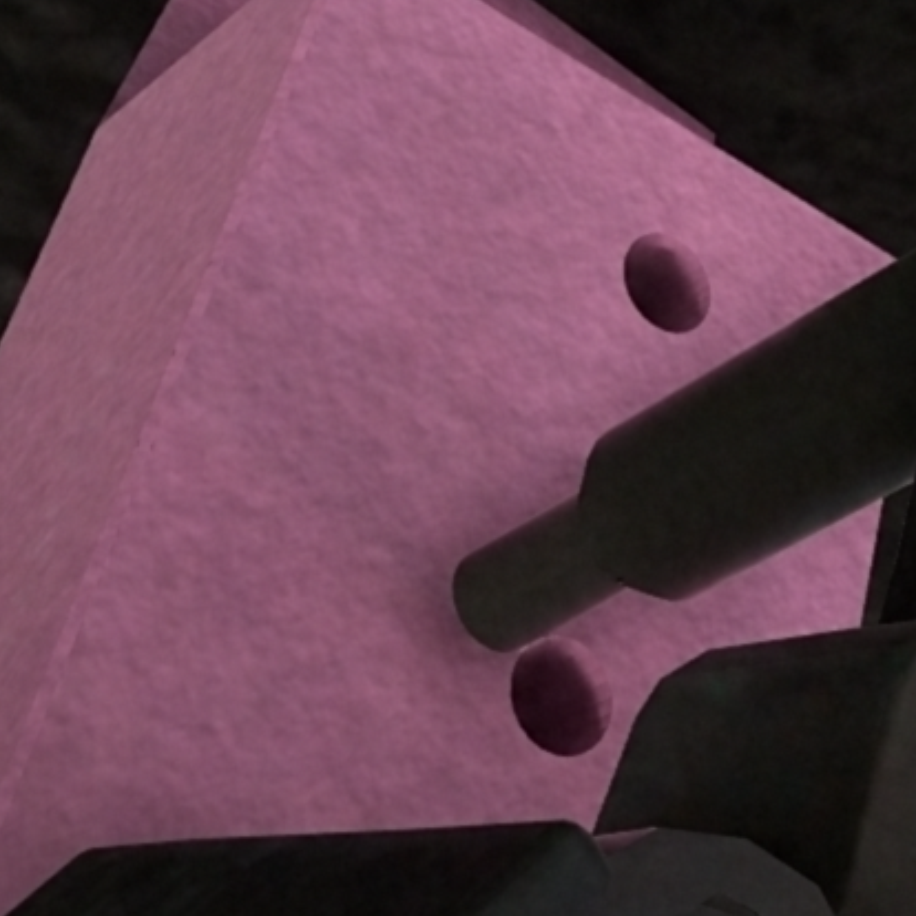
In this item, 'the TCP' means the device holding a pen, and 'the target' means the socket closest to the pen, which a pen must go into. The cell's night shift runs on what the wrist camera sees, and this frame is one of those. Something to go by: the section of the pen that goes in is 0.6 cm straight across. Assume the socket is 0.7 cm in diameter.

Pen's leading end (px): (495, 600)
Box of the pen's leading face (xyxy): [452, 548, 538, 653]
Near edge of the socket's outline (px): (516, 719)
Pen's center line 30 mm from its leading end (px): (884, 383)

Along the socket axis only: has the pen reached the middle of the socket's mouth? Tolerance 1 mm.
No
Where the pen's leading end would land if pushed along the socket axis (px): (440, 628)
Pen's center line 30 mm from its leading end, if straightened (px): (839, 422)
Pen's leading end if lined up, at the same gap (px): (618, 669)

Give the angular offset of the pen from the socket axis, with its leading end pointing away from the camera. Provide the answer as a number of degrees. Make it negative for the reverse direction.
-8.3

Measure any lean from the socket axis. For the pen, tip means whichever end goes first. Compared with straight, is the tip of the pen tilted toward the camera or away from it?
The tip is tilted 8.3° toward the camera.

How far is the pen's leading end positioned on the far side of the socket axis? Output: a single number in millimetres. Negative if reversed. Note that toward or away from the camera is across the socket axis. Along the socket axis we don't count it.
-5.7

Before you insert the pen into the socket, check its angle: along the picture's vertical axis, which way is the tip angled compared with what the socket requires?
Down

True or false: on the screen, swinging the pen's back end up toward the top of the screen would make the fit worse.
True
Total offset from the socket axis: 8.6 mm
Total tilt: 8.4 deg
